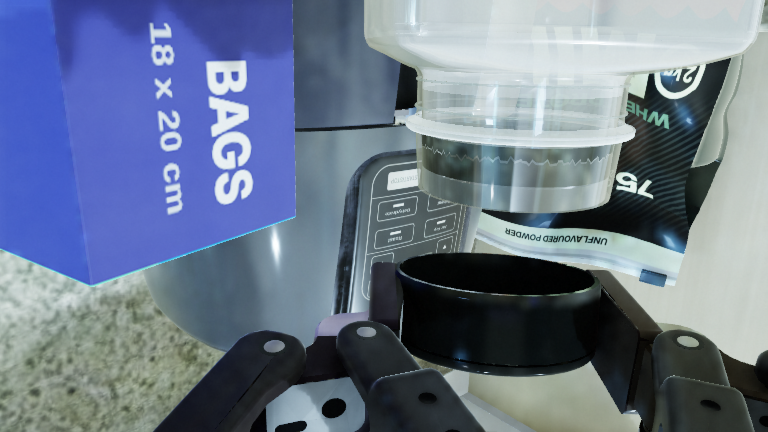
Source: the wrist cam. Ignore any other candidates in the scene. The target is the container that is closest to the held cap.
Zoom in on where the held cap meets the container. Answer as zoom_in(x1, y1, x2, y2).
zoom_in(370, 30, 750, 410)
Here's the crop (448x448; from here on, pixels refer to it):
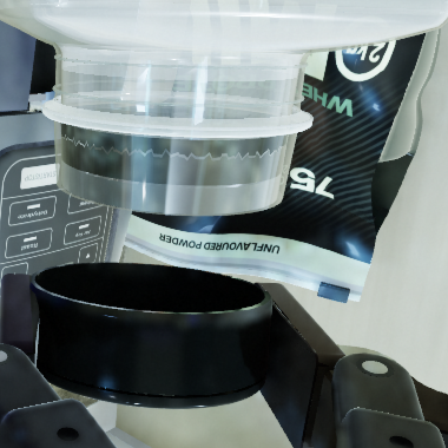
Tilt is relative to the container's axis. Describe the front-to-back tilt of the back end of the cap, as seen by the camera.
Leaning toward the camera
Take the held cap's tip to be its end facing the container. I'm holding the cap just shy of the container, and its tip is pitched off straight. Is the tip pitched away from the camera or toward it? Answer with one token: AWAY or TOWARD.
AWAY
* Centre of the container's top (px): (166, 186)
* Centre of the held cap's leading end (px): (146, 283)
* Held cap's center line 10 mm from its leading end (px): (144, 326)
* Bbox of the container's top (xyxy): [56, 164, 283, 216]
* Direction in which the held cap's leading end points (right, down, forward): [0.04, -0.99, -0.12]
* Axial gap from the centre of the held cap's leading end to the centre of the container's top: 23.1 mm
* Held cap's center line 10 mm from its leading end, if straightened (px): (143, 323)
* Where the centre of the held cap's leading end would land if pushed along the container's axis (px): (154, 185)
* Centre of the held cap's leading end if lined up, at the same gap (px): (158, 284)
